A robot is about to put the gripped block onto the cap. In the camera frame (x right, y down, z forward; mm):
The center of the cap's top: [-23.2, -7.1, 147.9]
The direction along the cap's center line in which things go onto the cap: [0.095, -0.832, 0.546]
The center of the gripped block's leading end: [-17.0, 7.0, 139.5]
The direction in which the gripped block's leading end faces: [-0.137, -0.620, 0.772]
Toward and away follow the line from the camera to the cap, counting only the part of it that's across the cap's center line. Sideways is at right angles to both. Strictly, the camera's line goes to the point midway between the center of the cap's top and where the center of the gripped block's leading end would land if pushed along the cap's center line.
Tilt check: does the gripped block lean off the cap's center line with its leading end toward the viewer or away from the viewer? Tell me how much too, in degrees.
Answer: Away, 21 deg

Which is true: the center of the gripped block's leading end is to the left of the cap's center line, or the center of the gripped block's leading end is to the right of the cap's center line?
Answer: Right

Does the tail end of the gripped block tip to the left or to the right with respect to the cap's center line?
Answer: Right
